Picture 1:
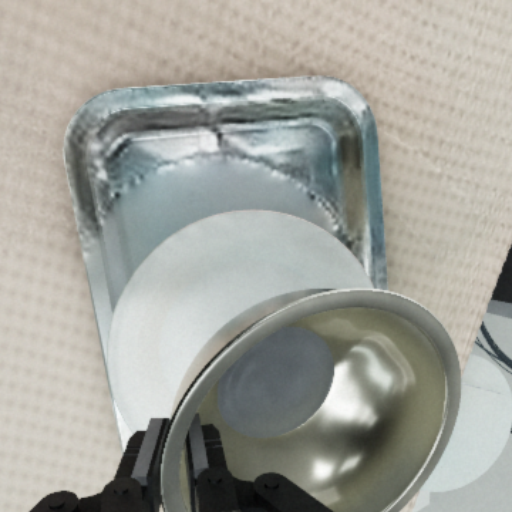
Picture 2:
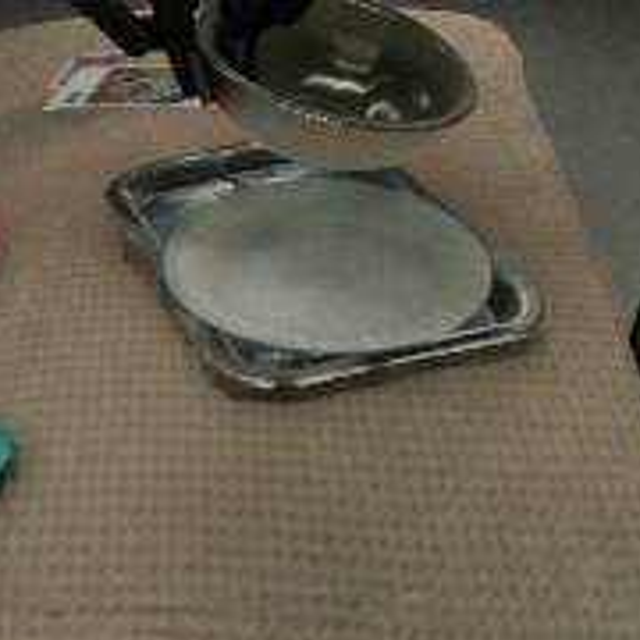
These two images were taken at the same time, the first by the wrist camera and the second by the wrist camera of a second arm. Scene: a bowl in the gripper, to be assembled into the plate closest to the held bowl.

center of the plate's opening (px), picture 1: (256, 356)
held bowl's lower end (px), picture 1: (277, 383)
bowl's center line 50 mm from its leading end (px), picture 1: (324, 442)
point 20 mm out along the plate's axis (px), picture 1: (263, 364)
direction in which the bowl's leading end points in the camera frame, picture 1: [-0.40, -0.42, 0.81]
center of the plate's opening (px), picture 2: (329, 253)
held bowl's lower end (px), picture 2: (314, 127)
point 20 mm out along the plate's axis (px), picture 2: (330, 225)
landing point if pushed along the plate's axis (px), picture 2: (314, 249)
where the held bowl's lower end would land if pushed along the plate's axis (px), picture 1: (246, 347)
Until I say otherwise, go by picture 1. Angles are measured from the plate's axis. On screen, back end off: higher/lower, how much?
Lower, 13°
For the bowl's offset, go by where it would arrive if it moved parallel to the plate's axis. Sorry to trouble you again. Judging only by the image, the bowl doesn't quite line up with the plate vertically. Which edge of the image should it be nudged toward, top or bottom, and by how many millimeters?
Bottom, 6.7 mm
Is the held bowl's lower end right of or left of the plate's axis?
left
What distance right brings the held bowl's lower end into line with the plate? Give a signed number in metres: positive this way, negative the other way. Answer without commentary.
0.0065
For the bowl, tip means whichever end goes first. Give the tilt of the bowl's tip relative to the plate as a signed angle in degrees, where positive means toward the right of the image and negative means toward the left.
-9°
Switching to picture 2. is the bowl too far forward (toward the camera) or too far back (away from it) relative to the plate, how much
too far back, 4.1 mm
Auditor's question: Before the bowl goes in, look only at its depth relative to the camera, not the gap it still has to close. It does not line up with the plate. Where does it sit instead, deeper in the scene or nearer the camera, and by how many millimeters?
Deeper in the scene, 4.1 mm
